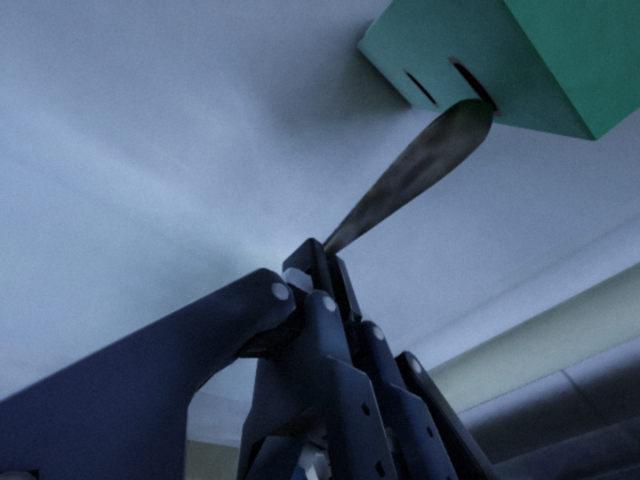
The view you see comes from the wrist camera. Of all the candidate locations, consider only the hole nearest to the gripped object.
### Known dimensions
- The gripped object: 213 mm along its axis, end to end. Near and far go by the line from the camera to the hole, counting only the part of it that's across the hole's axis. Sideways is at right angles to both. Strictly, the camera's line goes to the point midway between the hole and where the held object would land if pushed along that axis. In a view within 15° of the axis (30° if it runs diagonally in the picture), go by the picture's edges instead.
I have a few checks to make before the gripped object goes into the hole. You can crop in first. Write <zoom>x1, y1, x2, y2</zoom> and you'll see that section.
<zoom>330, 0, 590, 260</zoom>
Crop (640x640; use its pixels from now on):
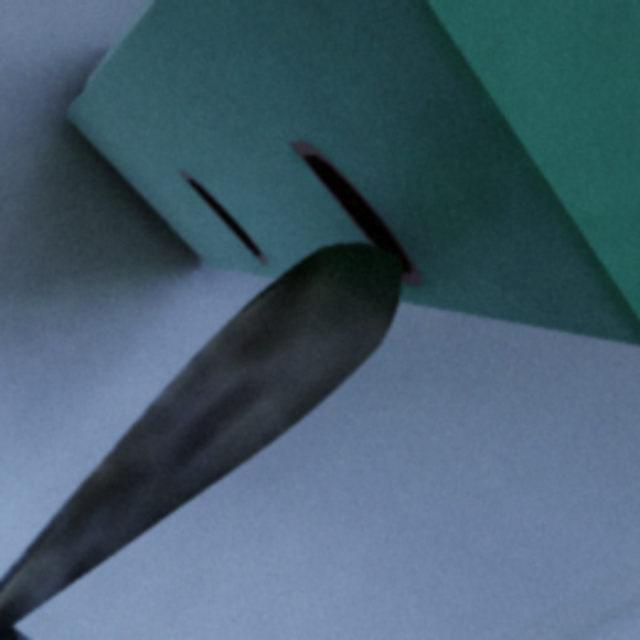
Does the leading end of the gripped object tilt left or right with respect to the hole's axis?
Right
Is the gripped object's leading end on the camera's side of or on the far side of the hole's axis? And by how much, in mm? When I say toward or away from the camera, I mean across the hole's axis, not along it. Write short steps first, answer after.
Leading end at [396, 260], hole at [364, 216]
Gap along the axis ≈ 2.1 mm
Pushed straight in, it lands at [408, 247]
Its miss has a component of 5.8 px towards the camera
Scale that way ≈ 2.65 px/mm
Offset = 5.8 / 2.65 = 2.2 mm
So: Camera's side, 2.2 mm
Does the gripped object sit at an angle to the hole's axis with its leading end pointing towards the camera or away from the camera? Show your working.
If it were straight, the gripped object would be seen about 73° from end-on
It's seen about 67° from end-on
Its rear end leans 73 - 67 = 6° towards the camera, so its leading end points away from the camera
So: Away
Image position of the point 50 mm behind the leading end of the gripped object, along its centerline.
[133, 489]
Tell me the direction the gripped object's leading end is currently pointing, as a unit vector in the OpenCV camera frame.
[0.71, -0.64, -0.30]
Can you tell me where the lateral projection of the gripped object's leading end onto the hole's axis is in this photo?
[352, 229]
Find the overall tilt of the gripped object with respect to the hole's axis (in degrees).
8°
